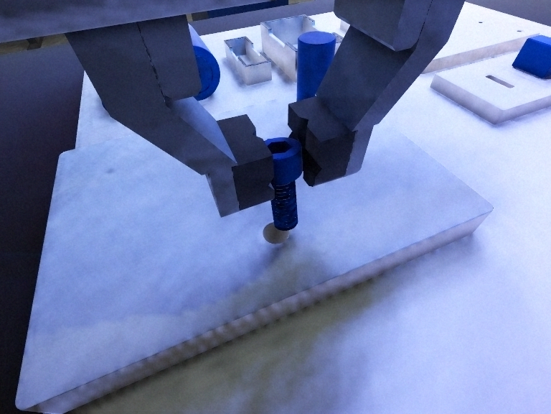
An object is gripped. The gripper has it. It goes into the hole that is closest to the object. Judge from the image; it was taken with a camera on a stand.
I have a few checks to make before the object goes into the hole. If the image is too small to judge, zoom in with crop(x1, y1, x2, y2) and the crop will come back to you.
crop(250, 130, 390, 270)
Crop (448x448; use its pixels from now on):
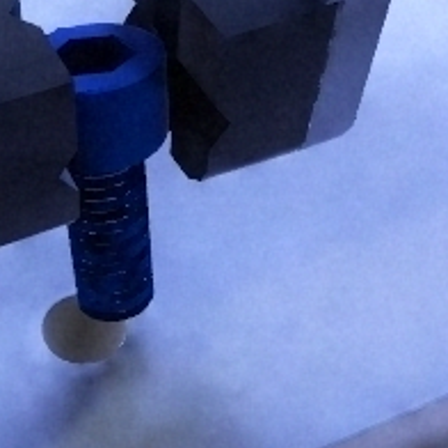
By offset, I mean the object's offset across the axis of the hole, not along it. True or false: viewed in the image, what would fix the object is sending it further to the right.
False
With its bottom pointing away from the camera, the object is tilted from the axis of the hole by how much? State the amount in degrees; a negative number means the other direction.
-10
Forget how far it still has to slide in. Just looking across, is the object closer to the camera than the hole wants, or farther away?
farther away
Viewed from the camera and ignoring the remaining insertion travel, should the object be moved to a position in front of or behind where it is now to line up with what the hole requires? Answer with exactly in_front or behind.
in_front
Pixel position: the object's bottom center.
(115, 297)
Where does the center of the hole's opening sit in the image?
(84, 327)
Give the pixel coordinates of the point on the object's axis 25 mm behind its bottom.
(93, 85)
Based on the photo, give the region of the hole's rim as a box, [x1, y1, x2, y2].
[42, 293, 125, 362]
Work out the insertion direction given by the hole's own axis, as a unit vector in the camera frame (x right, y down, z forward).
[0.04, 0.65, 0.76]
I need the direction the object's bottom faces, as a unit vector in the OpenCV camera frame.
[0.10, 0.76, 0.64]
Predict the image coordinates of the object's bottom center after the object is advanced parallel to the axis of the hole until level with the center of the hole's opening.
(116, 317)
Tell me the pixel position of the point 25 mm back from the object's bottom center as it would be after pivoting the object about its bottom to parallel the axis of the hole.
(112, 113)
